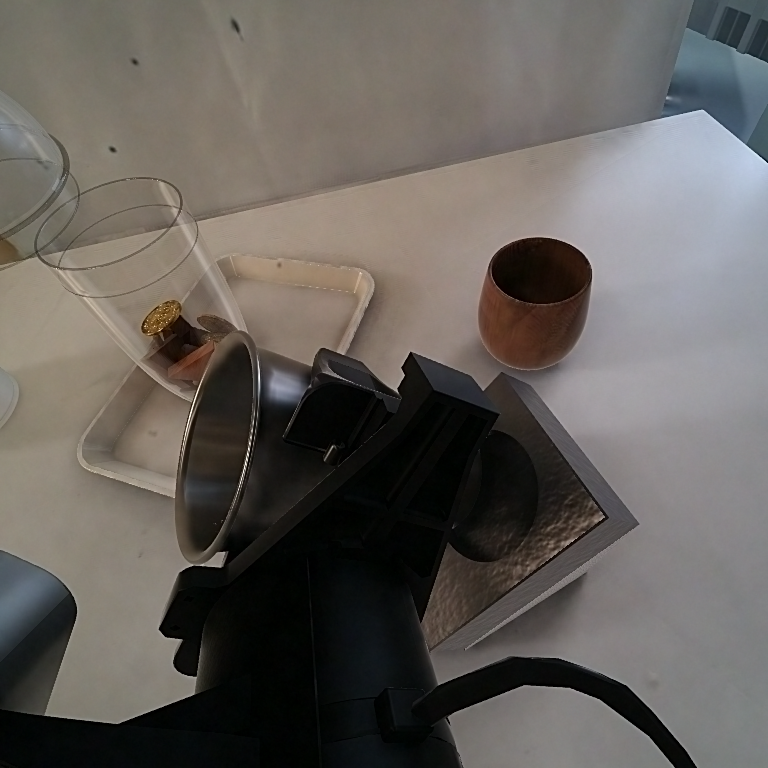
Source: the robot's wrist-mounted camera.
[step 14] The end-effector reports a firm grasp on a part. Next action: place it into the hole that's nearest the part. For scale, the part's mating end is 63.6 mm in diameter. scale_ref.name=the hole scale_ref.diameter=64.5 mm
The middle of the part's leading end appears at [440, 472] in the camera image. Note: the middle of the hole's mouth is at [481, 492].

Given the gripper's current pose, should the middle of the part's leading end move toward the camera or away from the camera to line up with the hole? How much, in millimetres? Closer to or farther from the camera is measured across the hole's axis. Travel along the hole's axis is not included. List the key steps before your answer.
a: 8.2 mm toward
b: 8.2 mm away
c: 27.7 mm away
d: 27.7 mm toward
Leading end at [440, 472], hole at [481, 492]
Gap along the axis ≈ 3.1 mm
Pushed straight in, it lands at [444, 473]
Its miss has a component of 39.9 px away from the camera
Scale that way ≈ 1.44 px/mm
Offset = 39.9 / 1.44 = 27.7 mm
=> d

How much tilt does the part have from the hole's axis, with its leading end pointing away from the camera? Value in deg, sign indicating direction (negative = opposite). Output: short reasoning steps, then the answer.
If it were straight, the part would be seen about 45° from end-on
It's seen about 46° from end-on
Its back end leans 46 - 45 = 1° away from the camera, so its leading end points toward the camera
=> -1

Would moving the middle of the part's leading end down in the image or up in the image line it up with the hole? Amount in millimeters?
down, 5.9 mm

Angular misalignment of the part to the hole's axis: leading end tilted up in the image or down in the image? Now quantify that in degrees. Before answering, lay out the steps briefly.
Leading end at [440, 472]
50 mm back along its center line: [365, 462]
If it were straight, that would be at [367, 456]
The difference has a component of 6.3 px down in the image
At about 2.1 px/mm, that's 6.3 / 2.1 = 3.0 mm
Its back end leans asin(3.0 / 50) = 3° that way, so its leading end points up in the image
=> up, 3 degrees

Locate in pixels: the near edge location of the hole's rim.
[537, 505]

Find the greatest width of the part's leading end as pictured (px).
115 px

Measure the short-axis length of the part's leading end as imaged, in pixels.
79 px
